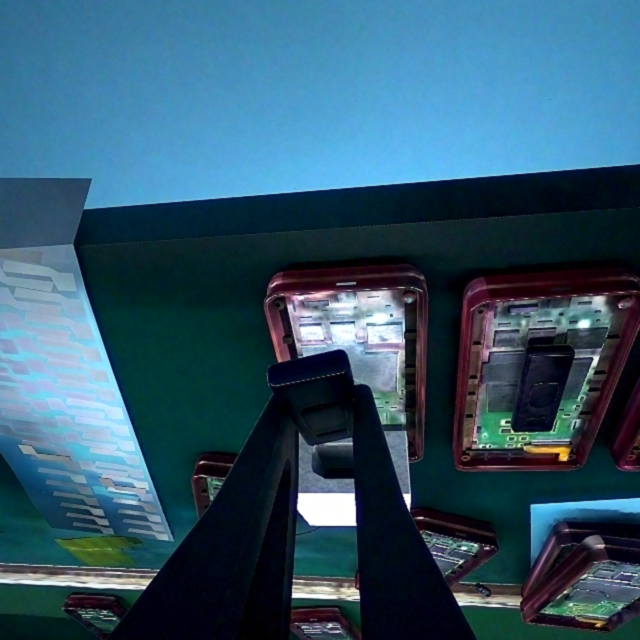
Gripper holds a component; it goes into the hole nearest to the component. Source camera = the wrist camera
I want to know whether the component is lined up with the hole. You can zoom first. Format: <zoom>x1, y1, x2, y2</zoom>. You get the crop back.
<zoom>230, 240, 510, 520</zoom>
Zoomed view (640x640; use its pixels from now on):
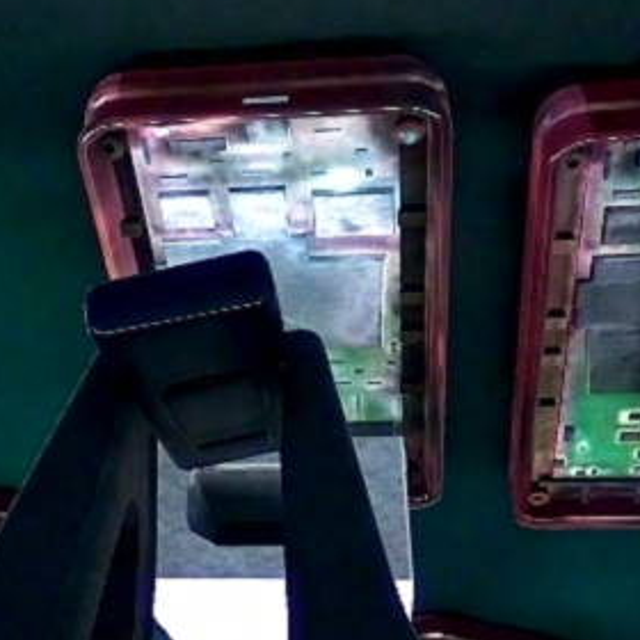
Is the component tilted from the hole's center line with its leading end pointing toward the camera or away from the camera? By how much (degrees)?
Away, 5°
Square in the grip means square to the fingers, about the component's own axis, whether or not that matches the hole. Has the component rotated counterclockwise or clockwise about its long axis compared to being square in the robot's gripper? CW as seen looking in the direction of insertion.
Counterclockwise
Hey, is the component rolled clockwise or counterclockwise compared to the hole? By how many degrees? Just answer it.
Counterclockwise, 11°
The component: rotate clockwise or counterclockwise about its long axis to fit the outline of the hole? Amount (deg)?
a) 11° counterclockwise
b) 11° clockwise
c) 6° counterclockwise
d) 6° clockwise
b
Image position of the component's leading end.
x=237, y=440
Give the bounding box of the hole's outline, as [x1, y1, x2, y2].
[185, 462, 339, 545]
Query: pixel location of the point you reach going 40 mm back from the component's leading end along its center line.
x=187, y=316
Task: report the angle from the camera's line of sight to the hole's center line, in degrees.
18°
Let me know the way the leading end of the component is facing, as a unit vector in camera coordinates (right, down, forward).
[0.14, 0.48, 0.86]
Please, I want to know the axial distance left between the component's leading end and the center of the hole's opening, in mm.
23.5 mm
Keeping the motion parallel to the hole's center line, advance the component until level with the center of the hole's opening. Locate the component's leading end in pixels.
x=258, y=501
